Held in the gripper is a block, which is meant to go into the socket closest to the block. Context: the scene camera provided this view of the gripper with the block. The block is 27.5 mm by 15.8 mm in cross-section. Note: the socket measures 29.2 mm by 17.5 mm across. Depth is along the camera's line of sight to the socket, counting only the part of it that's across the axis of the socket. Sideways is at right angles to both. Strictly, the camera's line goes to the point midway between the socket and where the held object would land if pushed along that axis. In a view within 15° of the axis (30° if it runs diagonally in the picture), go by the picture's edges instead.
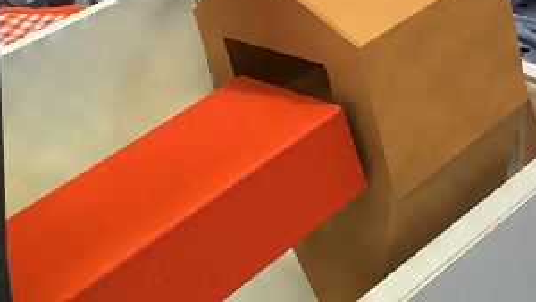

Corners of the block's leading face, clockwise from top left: x=241, y=73, x=343, y=105, x=370, y=189, x=265, y=143
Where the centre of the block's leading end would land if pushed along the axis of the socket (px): x=309, y=120
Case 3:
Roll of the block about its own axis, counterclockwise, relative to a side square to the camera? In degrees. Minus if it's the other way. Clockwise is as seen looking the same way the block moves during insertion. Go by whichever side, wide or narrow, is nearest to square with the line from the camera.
-34
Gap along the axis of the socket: 2.3 mm
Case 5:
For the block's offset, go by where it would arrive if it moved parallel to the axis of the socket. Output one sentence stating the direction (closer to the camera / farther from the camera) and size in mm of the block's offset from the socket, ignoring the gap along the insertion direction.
The block is 3.1 mm closer to the camera.
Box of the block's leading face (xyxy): [241, 73, 370, 189]
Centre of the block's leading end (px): x=300, y=126
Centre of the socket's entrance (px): x=280, y=91
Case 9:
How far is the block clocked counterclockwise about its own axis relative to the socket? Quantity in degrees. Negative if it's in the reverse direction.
2
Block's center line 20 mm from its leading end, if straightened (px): x=211, y=184
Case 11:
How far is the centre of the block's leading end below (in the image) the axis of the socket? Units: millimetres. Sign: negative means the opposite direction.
7.0
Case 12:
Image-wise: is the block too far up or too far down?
Too far down
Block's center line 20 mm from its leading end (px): x=212, y=187
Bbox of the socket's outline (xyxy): [222, 36, 349, 156]
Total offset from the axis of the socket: 7.7 mm
